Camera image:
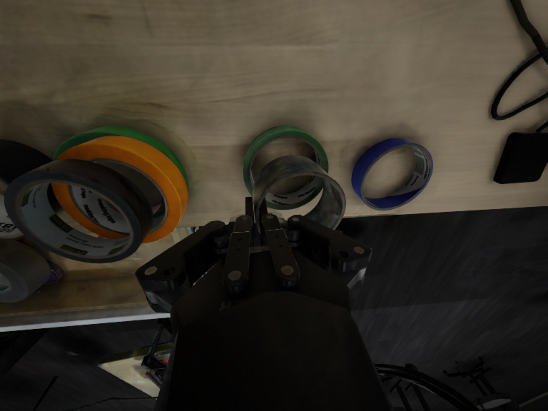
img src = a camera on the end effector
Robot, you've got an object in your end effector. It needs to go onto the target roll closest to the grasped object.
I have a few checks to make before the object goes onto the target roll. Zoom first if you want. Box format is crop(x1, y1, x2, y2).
crop(220, 90, 390, 260)
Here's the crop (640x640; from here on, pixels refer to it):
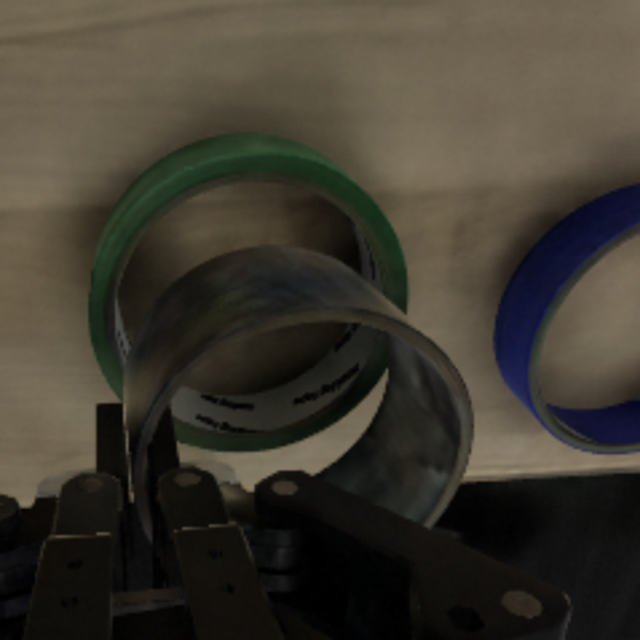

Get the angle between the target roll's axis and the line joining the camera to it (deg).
25

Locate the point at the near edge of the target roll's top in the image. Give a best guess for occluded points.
(199, 161)

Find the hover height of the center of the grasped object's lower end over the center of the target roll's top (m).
0.0067

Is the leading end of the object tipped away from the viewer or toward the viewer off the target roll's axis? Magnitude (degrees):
1 degree away

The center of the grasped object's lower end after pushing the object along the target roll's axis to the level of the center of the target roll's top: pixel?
(256, 371)

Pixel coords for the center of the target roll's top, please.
(250, 320)

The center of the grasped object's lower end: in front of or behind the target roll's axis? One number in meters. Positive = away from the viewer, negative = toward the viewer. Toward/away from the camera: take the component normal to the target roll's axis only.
0.0161

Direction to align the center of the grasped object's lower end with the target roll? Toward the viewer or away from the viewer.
Toward

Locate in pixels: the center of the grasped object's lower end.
(260, 382)

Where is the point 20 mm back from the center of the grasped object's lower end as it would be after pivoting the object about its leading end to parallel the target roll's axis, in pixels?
(271, 417)

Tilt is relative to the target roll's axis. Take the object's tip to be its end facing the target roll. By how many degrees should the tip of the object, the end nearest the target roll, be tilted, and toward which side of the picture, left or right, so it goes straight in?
4° to the right

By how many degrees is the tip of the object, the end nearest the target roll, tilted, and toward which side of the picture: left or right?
4° to the left

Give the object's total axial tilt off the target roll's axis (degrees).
4
